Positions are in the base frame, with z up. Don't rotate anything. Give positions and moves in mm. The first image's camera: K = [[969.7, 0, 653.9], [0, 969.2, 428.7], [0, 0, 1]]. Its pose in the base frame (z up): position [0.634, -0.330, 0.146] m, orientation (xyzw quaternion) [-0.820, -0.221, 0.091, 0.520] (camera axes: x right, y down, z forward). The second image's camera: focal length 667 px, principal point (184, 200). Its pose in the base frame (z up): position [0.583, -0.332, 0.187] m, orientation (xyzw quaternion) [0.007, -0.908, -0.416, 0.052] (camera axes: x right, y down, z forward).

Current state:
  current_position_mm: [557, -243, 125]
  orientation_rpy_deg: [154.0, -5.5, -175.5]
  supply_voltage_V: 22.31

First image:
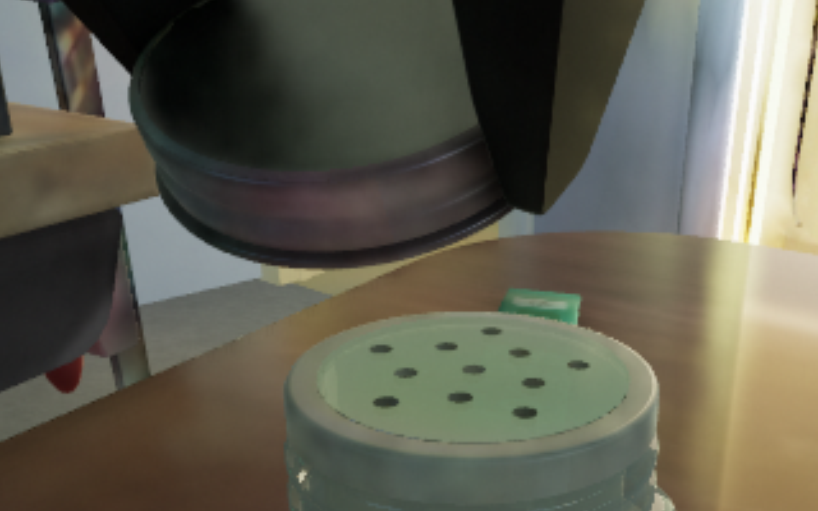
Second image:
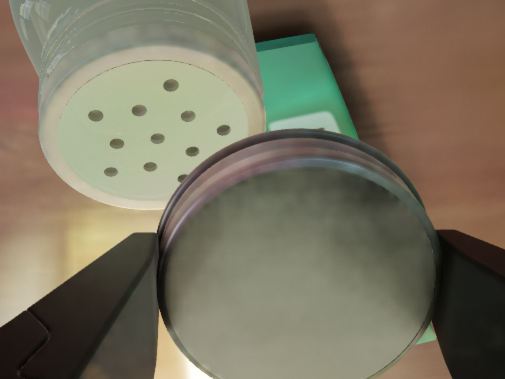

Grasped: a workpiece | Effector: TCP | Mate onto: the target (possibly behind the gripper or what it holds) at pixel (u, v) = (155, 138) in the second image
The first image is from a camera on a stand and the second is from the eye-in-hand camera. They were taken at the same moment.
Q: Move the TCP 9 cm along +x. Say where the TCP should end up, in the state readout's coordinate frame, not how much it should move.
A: [647, -243, 125]
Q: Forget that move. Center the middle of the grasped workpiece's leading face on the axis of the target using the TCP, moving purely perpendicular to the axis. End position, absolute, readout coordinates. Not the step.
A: [578, -251, 125]
